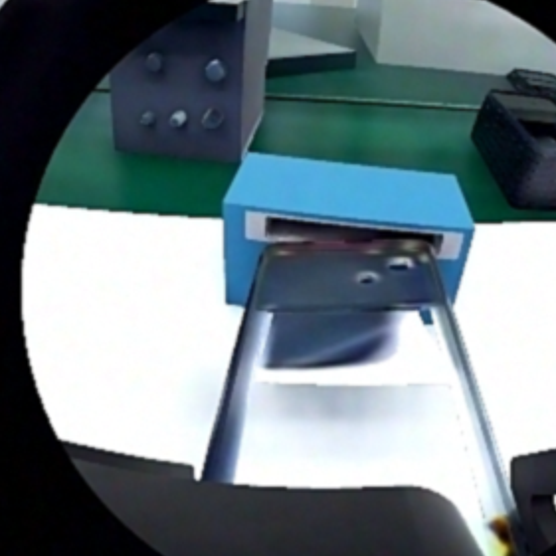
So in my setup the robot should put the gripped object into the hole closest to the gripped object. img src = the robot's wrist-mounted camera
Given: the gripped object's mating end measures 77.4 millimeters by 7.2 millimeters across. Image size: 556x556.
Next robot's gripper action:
Swing the gripped object's back end 5° away from the camera, pivoting on its leading end. Turn it 7° clockwise, as seen from its back end. Shift the gripped object 3.1 mm right and 3.9 mm toward the camera. Then push it straight in.
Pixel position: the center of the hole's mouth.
[354, 237]
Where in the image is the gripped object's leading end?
[347, 247]
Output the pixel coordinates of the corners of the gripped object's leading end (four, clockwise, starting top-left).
[272, 241], [421, 238], [420, 251], [274, 254]
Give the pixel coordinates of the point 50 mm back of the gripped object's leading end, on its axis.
[348, 312]
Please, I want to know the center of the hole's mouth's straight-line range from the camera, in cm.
22.8 cm
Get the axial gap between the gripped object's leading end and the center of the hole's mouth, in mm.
2.2 mm
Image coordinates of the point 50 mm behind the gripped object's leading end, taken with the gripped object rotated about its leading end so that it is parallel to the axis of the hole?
[344, 320]
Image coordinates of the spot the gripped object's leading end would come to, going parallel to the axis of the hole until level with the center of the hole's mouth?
[347, 244]
